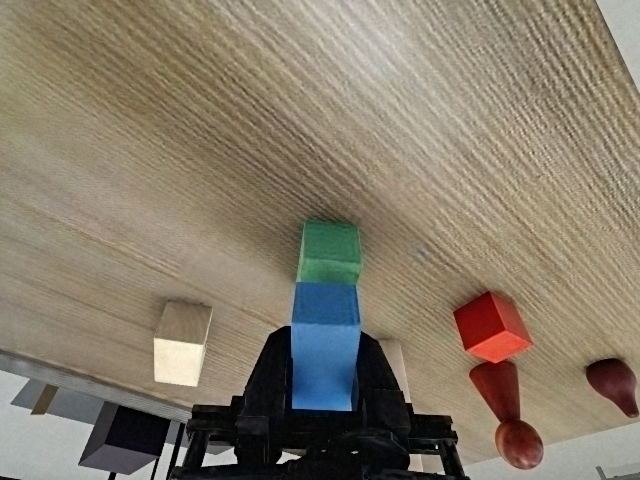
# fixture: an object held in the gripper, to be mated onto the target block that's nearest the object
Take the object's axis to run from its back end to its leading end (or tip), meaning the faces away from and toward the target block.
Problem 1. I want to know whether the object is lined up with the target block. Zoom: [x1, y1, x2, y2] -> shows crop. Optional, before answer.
[230, 210, 440, 420]
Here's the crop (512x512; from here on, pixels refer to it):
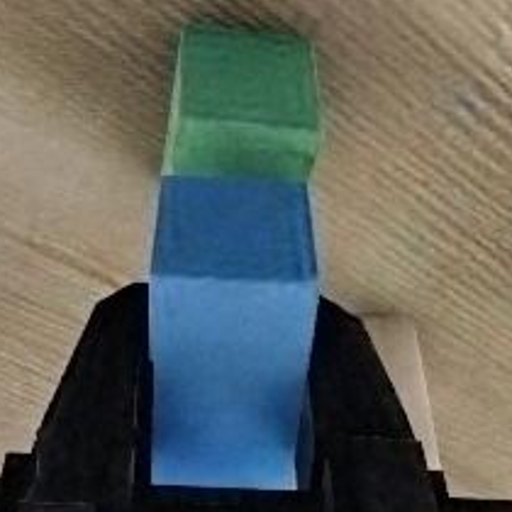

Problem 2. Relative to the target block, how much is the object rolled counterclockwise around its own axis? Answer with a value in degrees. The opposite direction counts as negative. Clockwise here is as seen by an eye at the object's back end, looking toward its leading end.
+5

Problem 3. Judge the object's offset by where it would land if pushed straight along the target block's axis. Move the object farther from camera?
No

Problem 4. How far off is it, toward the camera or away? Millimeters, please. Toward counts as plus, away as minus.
-3.6 mm

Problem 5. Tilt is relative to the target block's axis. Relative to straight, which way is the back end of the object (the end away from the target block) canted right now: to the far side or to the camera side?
Camera side

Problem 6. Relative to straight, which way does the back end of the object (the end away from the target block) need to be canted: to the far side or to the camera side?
Far side
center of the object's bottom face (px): (225, 292)
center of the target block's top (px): (230, 217)
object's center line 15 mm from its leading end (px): (224, 346)
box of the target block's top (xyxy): [150, 119, 327, 296]
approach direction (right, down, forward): [0.00, -0.69, 0.73]
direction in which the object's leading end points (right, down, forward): [0.01, -0.48, 0.88]
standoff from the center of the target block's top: 16.4 mm
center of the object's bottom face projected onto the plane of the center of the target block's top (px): (224, 227)
